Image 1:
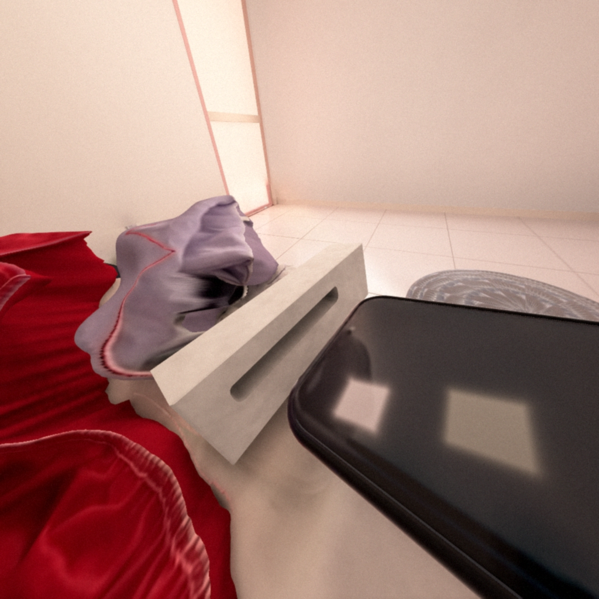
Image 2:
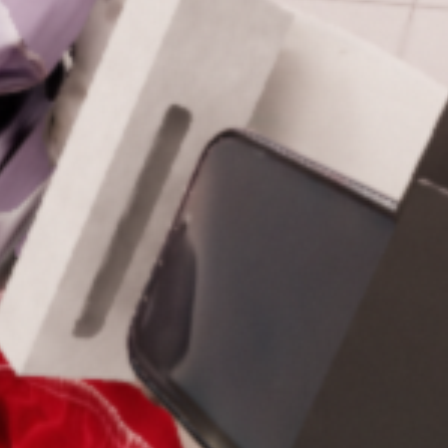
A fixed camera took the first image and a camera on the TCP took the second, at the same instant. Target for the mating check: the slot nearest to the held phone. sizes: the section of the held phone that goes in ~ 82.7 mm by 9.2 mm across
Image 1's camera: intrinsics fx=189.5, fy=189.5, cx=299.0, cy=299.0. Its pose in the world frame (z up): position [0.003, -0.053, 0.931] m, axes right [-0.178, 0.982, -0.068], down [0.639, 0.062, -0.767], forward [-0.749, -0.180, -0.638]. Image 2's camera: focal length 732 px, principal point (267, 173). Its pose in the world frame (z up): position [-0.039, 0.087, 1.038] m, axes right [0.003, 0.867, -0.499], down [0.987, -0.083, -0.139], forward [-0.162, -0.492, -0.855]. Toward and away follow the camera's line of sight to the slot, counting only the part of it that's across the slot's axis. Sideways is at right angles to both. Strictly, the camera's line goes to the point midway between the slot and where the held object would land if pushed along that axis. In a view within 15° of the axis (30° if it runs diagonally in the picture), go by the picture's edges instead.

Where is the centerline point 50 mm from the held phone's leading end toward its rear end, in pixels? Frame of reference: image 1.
(463, 387)

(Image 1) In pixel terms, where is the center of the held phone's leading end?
(330, 342)

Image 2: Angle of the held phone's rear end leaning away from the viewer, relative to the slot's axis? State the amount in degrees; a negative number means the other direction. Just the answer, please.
0

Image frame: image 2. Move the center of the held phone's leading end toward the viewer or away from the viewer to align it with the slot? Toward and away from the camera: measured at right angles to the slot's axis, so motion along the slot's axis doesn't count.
toward

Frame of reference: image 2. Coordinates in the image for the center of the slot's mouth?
(132, 224)

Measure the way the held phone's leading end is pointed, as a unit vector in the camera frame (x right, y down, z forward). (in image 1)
[-0.74, -0.14, 0.65]

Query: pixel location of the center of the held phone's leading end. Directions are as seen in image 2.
(172, 238)

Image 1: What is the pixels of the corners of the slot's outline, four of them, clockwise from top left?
(227, 390), (336, 284), (339, 298), (239, 406)

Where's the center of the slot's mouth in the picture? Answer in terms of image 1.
(298, 332)

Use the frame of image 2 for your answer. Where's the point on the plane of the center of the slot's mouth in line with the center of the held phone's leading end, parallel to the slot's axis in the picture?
(145, 217)

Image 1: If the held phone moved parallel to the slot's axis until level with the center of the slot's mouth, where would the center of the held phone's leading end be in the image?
(303, 333)

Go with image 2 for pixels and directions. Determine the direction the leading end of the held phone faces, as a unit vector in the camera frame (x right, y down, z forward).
[-0.61, -0.33, 0.71]

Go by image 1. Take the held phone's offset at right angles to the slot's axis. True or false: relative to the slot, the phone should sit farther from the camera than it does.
False

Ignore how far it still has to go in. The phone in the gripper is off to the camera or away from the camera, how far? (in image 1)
Away from the camera, 4.9 mm.
